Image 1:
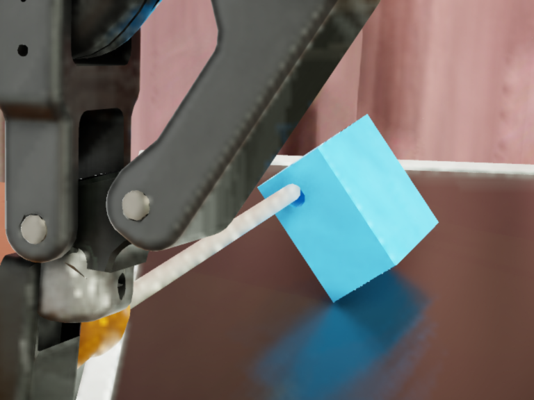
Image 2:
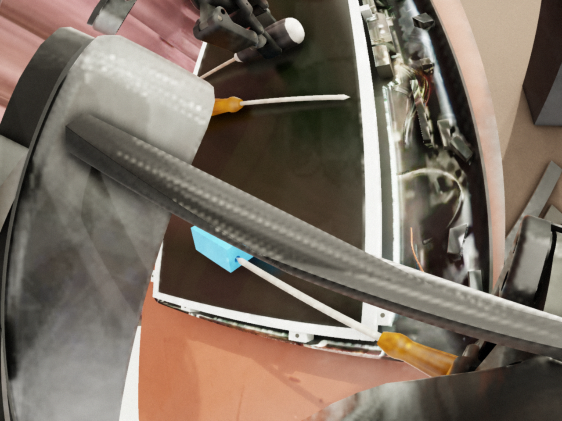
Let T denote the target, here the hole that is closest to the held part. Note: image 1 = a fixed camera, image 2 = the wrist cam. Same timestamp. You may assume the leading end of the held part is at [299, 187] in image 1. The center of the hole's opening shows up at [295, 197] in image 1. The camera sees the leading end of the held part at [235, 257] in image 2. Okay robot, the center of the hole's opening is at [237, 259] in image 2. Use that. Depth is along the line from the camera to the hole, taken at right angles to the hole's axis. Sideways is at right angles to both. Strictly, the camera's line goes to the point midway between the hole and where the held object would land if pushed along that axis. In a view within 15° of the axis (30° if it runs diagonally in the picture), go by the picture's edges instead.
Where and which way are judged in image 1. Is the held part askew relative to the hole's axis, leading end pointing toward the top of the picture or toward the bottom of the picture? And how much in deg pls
1.2 degrees down
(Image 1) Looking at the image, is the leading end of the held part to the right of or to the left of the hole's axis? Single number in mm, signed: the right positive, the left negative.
1.4
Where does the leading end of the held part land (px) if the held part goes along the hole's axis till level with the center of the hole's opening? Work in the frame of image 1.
[300, 187]
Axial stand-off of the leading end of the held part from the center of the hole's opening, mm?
0.1 mm
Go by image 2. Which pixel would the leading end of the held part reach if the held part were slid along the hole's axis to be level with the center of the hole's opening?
[235, 257]
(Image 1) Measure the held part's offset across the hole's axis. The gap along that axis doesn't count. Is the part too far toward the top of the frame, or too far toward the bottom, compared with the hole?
Too far toward the top
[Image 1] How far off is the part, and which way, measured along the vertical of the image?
3.3 mm toward the top
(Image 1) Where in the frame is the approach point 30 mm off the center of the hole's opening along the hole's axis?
[257, 225]
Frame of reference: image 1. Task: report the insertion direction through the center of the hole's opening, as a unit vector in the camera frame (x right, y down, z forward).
[0.35, -0.25, 0.90]
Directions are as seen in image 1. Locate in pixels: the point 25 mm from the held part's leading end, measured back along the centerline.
[267, 207]
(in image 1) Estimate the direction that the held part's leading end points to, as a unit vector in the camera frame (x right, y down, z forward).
[0.36, -0.23, 0.90]
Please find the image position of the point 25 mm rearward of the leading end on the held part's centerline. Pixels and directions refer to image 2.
[259, 271]
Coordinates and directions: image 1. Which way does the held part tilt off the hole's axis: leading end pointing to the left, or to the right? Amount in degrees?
0.5 degrees right
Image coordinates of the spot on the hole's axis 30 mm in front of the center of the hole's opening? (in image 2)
[266, 276]
